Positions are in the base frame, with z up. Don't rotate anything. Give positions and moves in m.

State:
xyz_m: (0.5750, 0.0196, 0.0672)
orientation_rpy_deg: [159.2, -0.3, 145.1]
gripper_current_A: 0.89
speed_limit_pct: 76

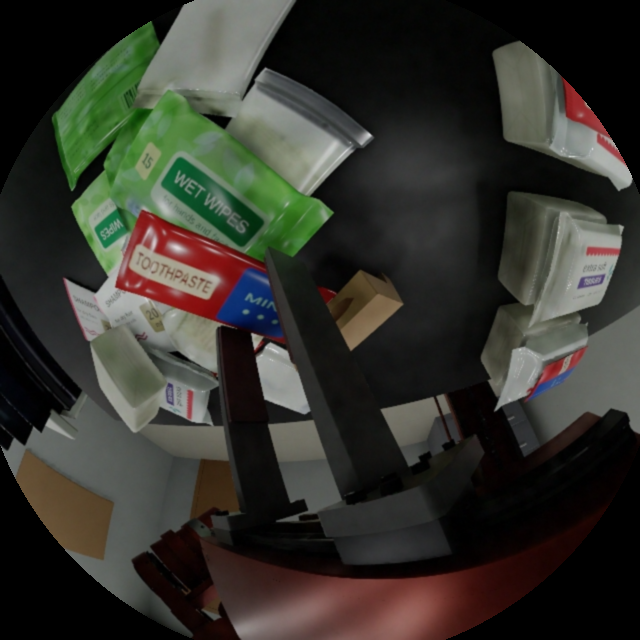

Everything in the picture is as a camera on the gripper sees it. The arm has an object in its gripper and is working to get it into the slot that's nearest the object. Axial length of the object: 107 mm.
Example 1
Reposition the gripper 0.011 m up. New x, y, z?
(0.5750, 0.0196, 0.0782)
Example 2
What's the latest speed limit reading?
76%
